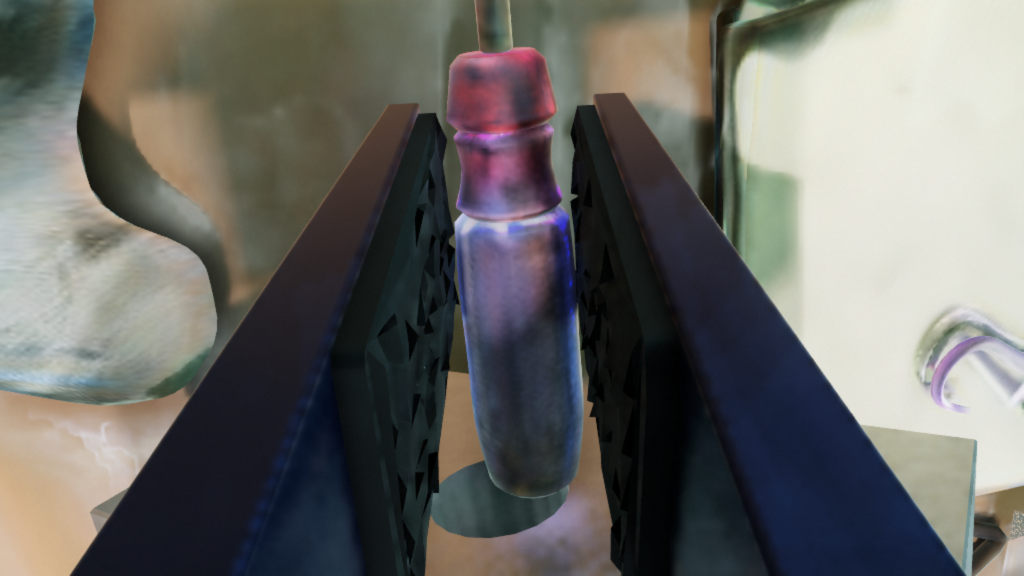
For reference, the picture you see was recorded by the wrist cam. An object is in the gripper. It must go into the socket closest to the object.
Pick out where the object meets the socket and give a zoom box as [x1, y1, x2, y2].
[220, 30, 740, 550]
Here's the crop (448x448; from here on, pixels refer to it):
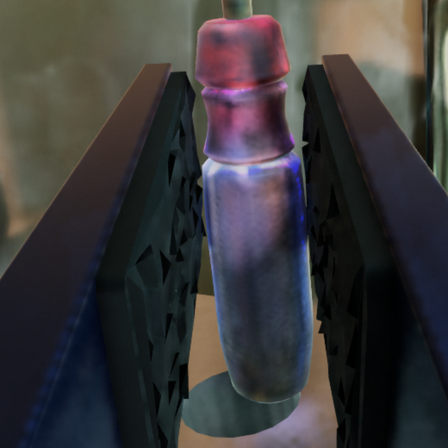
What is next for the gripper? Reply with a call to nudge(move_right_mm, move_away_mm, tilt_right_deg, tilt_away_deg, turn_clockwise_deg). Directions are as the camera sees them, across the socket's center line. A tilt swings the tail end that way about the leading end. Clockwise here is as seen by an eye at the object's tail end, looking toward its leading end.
nudge(-5.4, 2.0, -3, 5, 0)
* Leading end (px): (270, 384)
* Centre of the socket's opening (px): (239, 399)
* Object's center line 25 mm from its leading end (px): (258, 243)
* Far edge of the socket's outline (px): (236, 368)
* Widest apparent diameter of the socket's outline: 121 px
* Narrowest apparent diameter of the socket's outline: 67 px
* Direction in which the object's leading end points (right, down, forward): [0.09, 0.92, 0.38]
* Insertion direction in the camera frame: [0.14, 0.94, 0.30]
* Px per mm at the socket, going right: 6.0
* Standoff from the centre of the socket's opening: 3.1 mm
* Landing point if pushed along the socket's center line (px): (273, 400)
